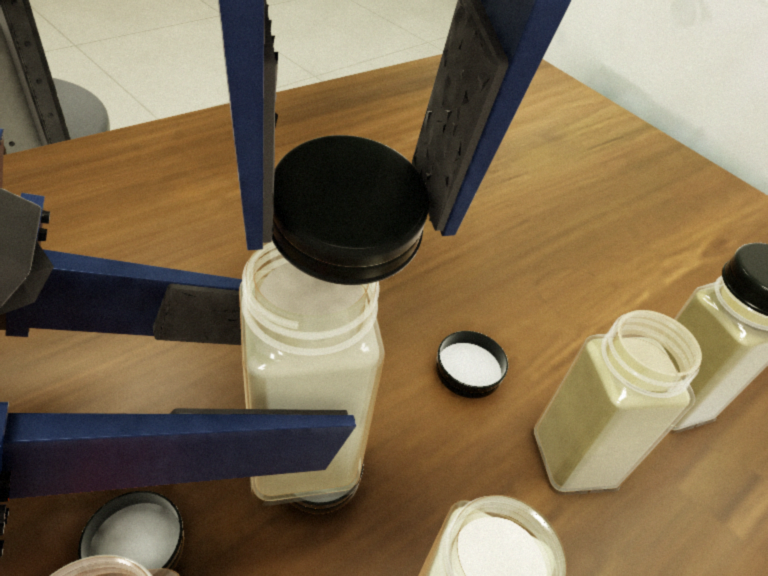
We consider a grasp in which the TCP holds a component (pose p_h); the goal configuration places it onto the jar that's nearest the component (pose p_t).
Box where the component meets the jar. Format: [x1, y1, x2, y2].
[210, 90, 530, 410]
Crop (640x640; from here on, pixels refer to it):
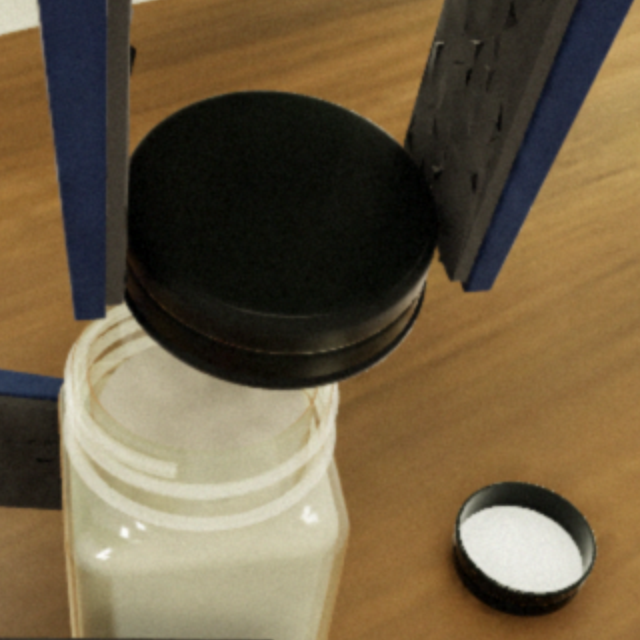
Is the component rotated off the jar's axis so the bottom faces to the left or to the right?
left
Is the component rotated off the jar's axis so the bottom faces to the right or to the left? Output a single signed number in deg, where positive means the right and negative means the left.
-2.3
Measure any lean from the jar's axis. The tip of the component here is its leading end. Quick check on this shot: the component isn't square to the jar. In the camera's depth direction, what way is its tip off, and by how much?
Away from the camera, 10.2°
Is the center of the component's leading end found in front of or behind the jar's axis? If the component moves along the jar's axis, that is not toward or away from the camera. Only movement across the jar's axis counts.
behind
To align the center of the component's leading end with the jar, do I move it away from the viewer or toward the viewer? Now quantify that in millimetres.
6.3 mm toward
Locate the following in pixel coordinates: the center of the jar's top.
(204, 359)
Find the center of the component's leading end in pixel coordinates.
(272, 262)
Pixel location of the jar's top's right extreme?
(335, 369)
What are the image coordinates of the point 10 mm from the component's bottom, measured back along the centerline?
(280, 211)
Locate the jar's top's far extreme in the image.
(212, 274)
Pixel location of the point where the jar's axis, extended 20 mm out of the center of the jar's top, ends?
(209, 244)
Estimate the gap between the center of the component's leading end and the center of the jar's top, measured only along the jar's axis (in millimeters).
12.8
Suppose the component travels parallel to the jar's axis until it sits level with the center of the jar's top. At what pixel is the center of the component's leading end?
(265, 332)
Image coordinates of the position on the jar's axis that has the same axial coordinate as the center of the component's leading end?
(207, 289)
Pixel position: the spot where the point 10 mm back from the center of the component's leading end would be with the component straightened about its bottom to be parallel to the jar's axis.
(277, 202)
